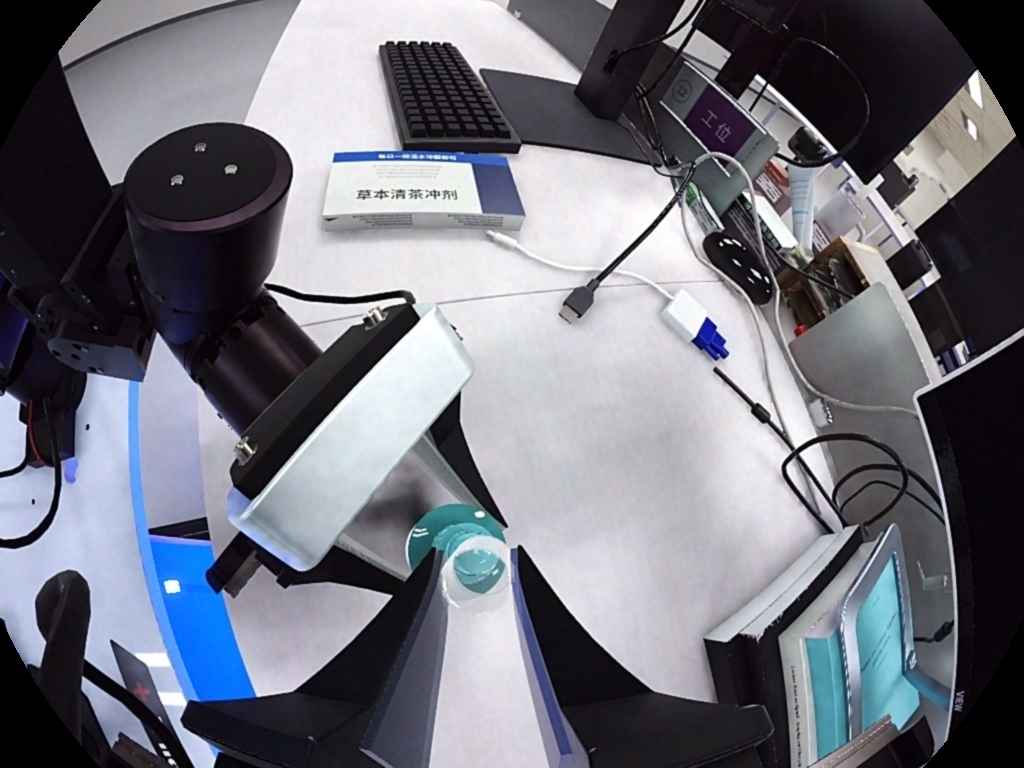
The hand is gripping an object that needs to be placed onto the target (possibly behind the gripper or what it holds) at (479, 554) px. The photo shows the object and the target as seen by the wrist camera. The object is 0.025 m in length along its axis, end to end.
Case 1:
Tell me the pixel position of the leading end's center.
(483, 566)
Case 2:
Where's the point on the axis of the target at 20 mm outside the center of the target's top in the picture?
(491, 556)
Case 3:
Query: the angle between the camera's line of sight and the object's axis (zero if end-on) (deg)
12°
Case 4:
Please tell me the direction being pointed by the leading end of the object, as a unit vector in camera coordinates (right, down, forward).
[0.01, 0.28, 0.96]
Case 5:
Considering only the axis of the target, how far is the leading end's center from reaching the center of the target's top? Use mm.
Unclear from nearly end-on: probably 3 to 18 mm. A look from the side would settle it.
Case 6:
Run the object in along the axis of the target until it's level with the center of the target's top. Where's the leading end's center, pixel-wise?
(479, 564)
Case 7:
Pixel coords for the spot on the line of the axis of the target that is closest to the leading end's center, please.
(483, 555)
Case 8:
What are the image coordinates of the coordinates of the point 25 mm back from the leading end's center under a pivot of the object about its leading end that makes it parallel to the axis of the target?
(502, 571)
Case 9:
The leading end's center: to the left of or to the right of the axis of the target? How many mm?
0 mm
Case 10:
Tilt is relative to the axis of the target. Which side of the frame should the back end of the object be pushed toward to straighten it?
Right
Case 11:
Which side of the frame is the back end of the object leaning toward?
Left
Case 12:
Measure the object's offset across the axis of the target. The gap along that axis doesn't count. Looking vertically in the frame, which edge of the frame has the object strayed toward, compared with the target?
The bottom edge
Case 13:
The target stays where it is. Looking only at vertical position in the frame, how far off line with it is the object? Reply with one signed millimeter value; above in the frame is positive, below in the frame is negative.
-4 mm
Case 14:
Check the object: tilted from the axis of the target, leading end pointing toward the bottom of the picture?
no
